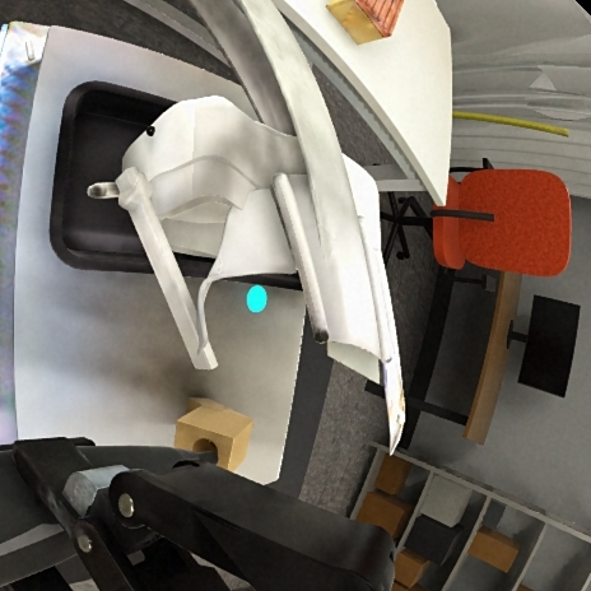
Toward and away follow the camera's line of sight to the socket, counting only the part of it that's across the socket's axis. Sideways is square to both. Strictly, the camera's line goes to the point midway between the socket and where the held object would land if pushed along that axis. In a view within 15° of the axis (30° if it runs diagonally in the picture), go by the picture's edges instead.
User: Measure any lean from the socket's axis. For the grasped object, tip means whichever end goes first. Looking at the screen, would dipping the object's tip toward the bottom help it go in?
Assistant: No
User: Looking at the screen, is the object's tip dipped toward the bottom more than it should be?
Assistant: Yes
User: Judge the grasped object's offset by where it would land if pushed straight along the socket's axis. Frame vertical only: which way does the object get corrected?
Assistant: Toward the top
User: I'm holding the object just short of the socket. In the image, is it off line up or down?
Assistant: down
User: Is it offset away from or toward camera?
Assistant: Toward
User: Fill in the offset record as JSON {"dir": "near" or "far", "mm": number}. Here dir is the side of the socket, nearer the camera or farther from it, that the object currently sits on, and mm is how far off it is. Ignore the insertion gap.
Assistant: {"dir": "near", "mm": 4.2}
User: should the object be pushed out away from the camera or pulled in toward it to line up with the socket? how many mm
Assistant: pushed out away from the camera, 4.2 mm
